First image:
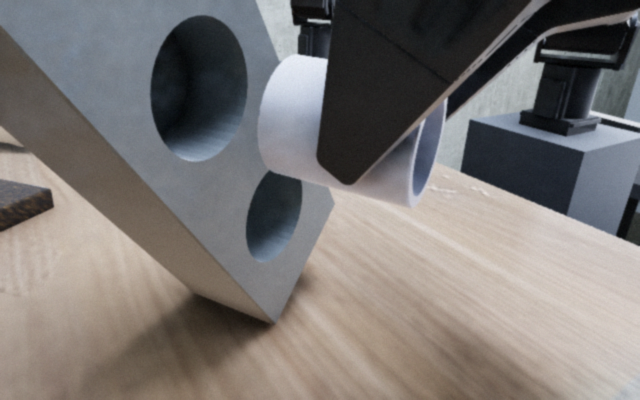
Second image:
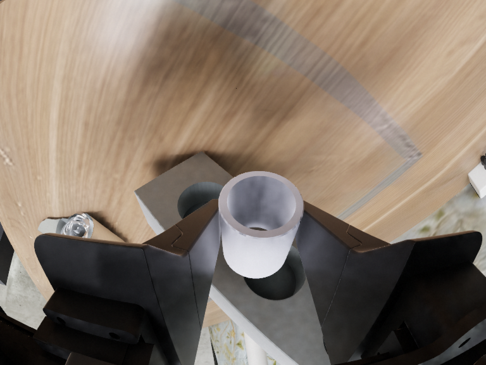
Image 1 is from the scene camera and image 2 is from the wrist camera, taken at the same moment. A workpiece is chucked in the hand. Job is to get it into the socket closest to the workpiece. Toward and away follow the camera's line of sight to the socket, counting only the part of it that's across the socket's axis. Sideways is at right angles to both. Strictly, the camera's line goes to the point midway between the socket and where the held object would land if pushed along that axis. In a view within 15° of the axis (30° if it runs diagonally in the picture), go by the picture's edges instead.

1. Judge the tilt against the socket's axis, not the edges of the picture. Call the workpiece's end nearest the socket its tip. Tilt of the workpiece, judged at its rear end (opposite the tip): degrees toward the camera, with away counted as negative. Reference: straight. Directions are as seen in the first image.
-3°
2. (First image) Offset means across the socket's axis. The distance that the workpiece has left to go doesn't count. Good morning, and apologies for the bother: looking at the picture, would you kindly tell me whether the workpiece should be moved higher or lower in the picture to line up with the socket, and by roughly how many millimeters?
Higher, by 2.4 mm
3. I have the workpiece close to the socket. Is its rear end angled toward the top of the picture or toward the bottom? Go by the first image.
Bottom
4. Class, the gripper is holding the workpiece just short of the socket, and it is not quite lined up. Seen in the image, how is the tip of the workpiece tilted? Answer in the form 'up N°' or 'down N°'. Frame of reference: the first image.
up 2°
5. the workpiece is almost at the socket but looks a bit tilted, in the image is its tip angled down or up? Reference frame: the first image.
its tip is angled up.
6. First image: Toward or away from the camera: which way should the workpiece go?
Toward the camera
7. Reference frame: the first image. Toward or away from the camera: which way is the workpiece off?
Away from the camera
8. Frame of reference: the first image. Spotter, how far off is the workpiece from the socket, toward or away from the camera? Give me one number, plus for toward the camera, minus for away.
-14.2 mm
